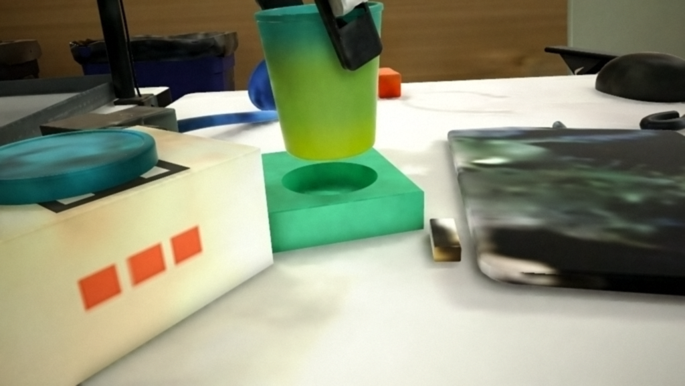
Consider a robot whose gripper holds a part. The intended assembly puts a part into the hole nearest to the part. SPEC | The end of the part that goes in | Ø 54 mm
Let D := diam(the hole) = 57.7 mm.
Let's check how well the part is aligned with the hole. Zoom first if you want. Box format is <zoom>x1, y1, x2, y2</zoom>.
<zoom>190, 0, 520, 330</zoom>
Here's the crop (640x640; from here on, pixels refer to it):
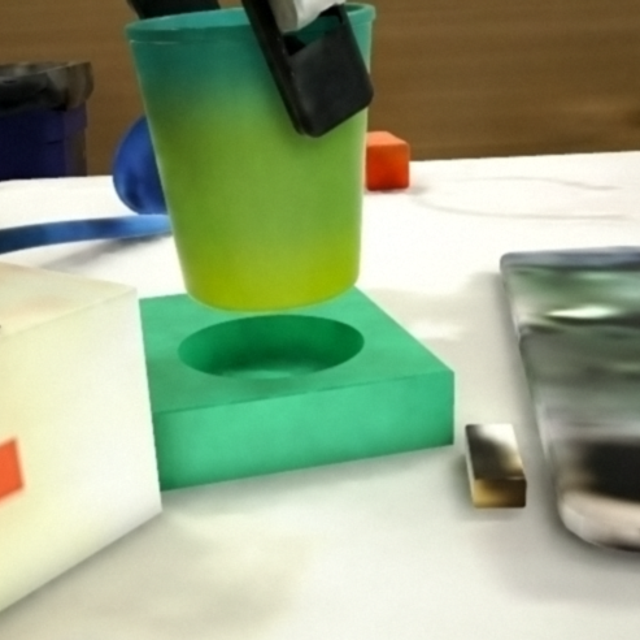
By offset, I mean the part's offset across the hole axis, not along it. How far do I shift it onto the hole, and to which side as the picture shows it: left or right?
2 mm to the left
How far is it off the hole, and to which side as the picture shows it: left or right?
2 mm to the right
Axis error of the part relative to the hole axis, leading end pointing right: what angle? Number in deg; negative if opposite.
1
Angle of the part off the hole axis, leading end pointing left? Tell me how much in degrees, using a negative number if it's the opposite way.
-1
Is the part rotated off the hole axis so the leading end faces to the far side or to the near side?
Far side
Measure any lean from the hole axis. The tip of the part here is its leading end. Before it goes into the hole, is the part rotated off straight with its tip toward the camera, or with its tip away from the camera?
It's rotated with its tip away from the camera.
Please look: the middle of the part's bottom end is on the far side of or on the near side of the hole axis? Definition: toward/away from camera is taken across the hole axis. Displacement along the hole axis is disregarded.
Near side
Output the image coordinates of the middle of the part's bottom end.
(272, 284)
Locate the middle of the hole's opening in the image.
(270, 344)
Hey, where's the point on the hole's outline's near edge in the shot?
(272, 378)
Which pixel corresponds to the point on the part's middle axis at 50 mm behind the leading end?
(257, 111)
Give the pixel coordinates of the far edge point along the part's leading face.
(270, 259)
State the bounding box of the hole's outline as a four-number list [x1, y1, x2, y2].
[177, 314, 364, 378]
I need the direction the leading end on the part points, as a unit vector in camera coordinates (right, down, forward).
[0.07, 0.91, 0.40]
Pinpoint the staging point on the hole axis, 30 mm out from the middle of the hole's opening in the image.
(264, 249)
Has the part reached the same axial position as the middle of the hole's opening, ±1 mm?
No
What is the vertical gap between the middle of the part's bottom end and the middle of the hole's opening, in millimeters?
21 mm
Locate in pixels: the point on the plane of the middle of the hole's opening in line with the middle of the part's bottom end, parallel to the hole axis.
(276, 351)
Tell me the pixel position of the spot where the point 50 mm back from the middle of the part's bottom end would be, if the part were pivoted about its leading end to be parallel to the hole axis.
(262, 110)
